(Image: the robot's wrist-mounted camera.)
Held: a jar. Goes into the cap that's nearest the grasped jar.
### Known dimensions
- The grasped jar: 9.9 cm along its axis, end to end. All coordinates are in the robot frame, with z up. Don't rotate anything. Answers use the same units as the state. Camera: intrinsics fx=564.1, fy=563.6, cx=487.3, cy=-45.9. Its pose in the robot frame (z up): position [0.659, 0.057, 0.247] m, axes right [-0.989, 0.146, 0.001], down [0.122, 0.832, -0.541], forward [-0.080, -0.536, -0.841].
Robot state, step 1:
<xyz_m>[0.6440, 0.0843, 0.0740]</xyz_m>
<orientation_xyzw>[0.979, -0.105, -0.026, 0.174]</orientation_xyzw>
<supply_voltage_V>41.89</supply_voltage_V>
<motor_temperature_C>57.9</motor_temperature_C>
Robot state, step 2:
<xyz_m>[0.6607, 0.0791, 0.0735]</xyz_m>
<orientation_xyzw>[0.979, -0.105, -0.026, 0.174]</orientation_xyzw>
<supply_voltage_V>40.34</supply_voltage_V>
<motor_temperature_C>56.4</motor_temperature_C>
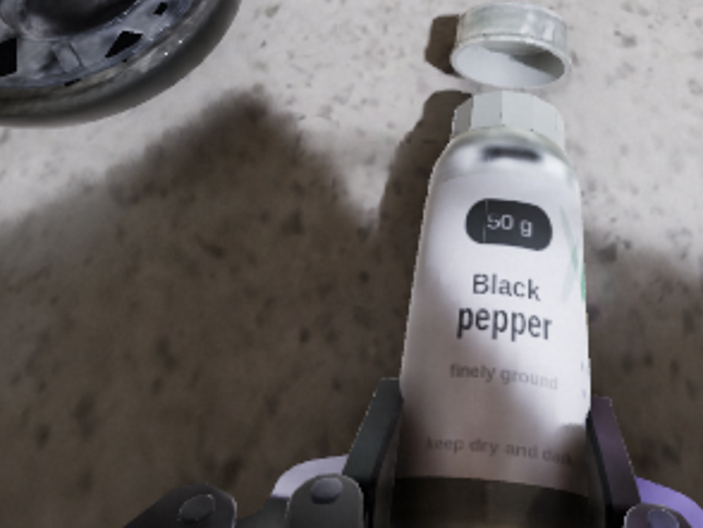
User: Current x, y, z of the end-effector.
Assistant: [0.6607, 0.0791, 0.0735]

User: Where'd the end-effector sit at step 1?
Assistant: [0.6440, 0.0843, 0.0740]

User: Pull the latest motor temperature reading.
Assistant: 56.4 C
